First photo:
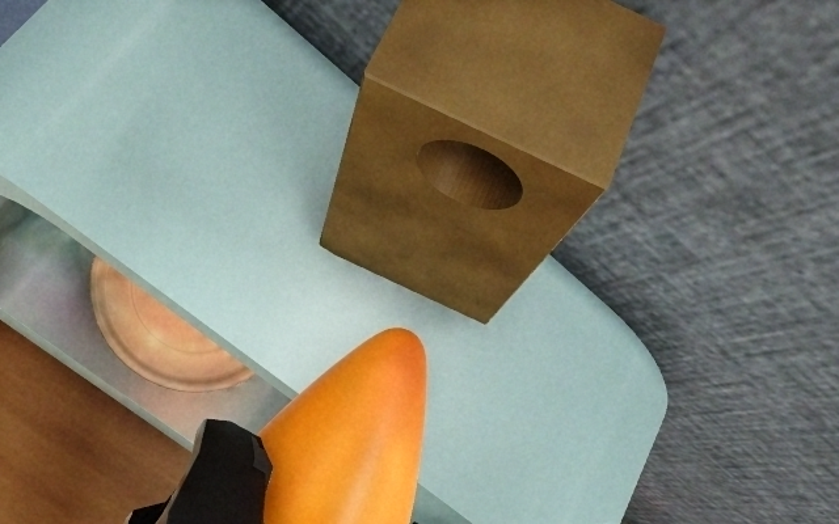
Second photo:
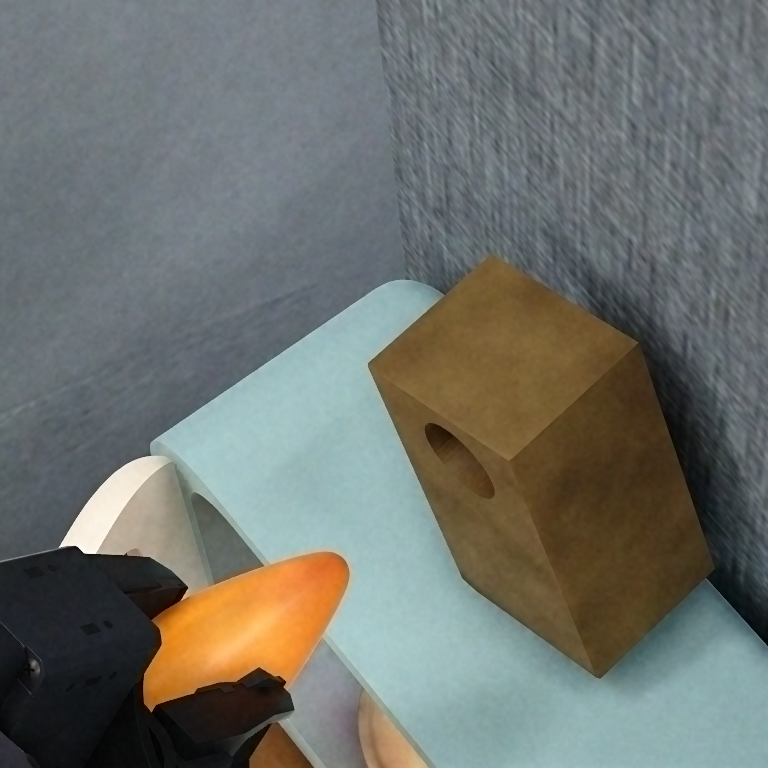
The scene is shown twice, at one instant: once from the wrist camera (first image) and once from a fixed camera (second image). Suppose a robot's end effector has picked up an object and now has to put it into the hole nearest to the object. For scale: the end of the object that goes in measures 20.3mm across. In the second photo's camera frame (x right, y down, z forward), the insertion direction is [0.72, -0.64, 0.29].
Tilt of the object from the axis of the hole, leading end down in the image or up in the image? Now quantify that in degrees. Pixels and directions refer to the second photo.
Down, 3°
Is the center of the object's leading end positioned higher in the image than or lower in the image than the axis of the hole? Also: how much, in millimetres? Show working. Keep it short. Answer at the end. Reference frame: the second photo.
Leading end at [344, 559], hole at [459, 461]
Gap along the axis ≈ 34.6 mm
Pushed straight in, it lands at [460, 455]
Its miss has a component of 4.1 px up in the image
Scale that way ≈ 4.61 px/mm
Offset = 4.1 / 4.61 = 0.9 mm
=> Higher, 0.9 mm
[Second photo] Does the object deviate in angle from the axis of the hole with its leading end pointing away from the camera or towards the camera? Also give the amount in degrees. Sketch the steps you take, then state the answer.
If it were straight, the object would be seen about 76° from end-on
It's seen about 79° from end-on
Its tail end leans 79 - 76 = 3° away from the camera, so its leading end points towards the camera
=> Towards, 3°
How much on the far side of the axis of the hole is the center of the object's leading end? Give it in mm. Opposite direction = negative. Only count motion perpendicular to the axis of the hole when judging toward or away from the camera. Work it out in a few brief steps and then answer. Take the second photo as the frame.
The second photo: leading end at [344, 559], hole at [459, 461]
The first photo: leading end at [409, 331], hole at [468, 176]
Let g be the gap along the axis, d the offset away from the second photo's camera, and s the offset downward in the second photo
s ≈ -0.9 mm
In the second photo it looks 32.2 mm out along the axis: 0.96 g + 0.29 d = 32.2
In the first photo it looks 1.6 mm across the axis (right is positive): -0.67 d + 0.74 s = 1.6
Solving: g = 34.6 mm, d = -3.4 mm
=> -3.4
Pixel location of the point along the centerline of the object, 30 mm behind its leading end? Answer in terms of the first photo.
[326, 489]
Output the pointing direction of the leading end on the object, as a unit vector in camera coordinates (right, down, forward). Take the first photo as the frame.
[0.44, -0.80, 0.41]
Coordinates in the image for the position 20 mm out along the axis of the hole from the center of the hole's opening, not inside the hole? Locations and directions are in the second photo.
[393, 520]
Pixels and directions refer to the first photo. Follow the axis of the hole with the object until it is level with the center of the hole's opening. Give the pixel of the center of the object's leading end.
[479, 172]
